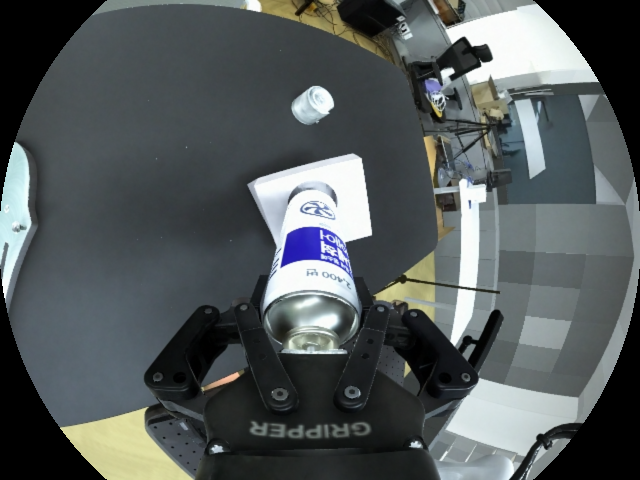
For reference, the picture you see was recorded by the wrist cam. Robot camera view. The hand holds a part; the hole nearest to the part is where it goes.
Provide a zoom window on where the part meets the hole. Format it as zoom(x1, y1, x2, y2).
zoom(220, 80, 480, 340)
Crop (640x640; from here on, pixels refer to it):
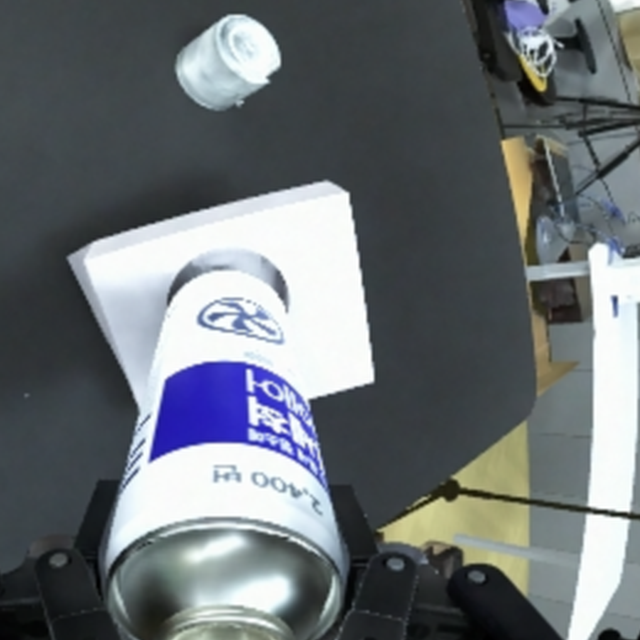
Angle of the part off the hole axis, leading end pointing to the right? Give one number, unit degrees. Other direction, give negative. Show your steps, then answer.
Leading end at [226, 325]
50 mm back along its center line: [225, 373]
If it were straight, that would be at [238, 373]
The difference has a component of 12.3 px to the left
At about 2.42 px/mm, that's 12.3 / 2.42 = 5.1 mm
Its back end leans asin(5.1 / 50) = 6° that way, so its leading end points to the right
=> 6
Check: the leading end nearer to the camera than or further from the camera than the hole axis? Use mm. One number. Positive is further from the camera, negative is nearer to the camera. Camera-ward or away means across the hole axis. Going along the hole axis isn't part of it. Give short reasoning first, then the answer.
Leading end at [226, 325], hole at [228, 306]
Gap along the axis ≈ 4.5 mm
Pushed straight in, it lands at [225, 321]
Its miss has a component of 14.3 px further from the camera
Scale that way ≈ 1.84 px/mm
Offset = 14.3 / 1.84 = 7.8 mm
=> 7.8
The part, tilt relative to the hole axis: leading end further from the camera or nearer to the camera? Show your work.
If it were straight, the part would be seen about 24° from end-on
It's seen about 23° from end-on
Its back end leans 24 - 23 = 1° nearer to the camera, so its leading end points further from the camera
=> Further
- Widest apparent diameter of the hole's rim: 123 px
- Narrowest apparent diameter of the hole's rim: 113 px
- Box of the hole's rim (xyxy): [166, 246, 289, 361]
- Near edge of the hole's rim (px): [213, 248]
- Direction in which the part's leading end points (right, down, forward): [-0.03, -0.51, 0.86]
